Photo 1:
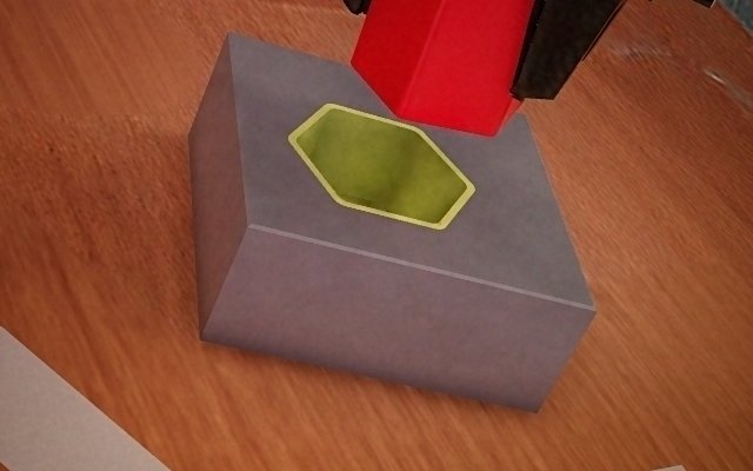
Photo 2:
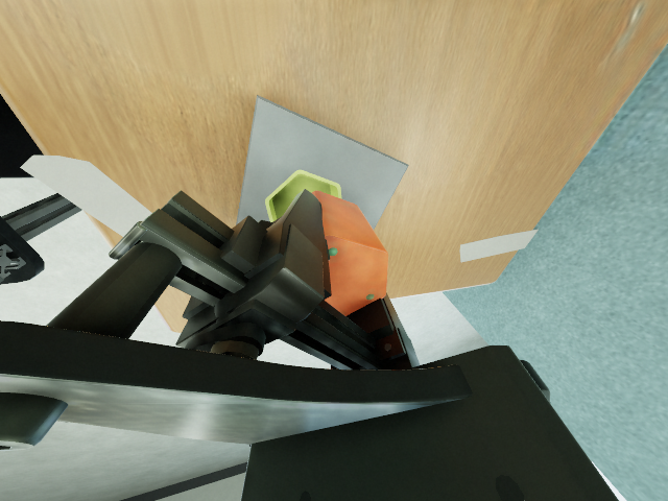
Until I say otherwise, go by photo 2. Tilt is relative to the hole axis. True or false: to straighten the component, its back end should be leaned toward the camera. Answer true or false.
false
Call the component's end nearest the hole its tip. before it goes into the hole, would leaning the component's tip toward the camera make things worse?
no
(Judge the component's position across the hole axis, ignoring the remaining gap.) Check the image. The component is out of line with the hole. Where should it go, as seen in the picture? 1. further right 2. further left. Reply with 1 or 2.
2
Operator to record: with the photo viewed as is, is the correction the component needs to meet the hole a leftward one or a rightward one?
Leftward
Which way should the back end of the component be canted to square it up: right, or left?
It should be canted right.
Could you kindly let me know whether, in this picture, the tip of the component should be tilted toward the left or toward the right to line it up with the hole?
The tip should be tilted toward the left.
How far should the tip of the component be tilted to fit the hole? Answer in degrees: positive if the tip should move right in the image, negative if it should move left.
-4°
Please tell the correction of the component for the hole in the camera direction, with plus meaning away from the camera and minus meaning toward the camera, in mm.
-1 mm
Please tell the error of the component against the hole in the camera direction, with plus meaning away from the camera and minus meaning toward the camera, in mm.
+1 mm
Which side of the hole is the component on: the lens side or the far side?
the far side
